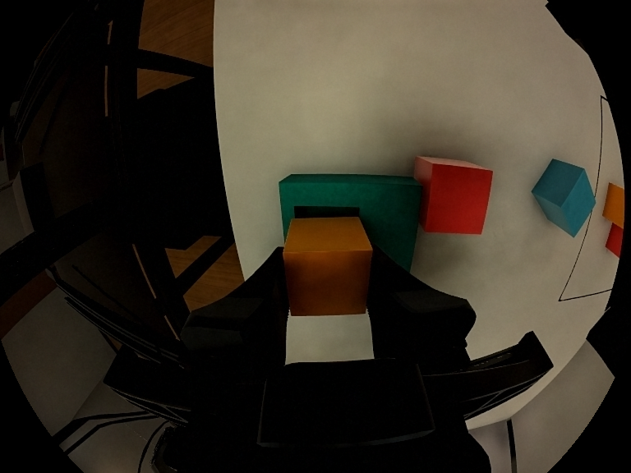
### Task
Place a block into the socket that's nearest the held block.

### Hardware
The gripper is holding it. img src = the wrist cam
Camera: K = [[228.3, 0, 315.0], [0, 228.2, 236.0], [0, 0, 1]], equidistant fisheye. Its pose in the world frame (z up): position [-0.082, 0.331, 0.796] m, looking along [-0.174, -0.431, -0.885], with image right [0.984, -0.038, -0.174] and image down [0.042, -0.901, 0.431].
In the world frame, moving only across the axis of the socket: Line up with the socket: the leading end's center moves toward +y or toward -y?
+y
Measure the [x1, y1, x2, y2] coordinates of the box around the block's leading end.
[291, 216, 359, 273]
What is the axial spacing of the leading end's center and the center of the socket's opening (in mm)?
7.2 mm
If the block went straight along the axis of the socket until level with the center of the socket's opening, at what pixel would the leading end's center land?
(327, 241)
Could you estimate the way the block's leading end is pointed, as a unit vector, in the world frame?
[-0.16, 0.01, -0.99]
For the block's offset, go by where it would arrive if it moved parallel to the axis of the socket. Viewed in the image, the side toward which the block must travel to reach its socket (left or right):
Left
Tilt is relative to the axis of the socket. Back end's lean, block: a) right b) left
a
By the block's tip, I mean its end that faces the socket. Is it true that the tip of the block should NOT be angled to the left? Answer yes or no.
yes
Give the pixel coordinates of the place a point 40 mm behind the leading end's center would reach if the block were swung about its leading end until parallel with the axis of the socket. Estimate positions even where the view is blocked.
(314, 286)
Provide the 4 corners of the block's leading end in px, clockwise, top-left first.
(291, 218), (359, 216), (356, 271), (296, 273)
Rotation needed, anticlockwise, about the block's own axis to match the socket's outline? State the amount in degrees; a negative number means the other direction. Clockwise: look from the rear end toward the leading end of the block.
0
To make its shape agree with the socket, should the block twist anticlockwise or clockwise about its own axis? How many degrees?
0°
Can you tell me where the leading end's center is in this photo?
(325, 246)
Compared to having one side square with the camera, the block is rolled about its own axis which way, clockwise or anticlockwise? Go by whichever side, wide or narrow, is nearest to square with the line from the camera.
clockwise
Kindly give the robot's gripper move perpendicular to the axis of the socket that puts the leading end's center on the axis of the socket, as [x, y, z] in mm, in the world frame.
[-0.3, 3.8, 0.0]
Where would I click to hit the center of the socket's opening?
(326, 236)
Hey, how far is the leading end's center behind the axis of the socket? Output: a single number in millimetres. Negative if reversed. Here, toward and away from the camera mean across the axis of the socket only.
3.6
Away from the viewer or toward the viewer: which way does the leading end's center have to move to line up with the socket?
toward
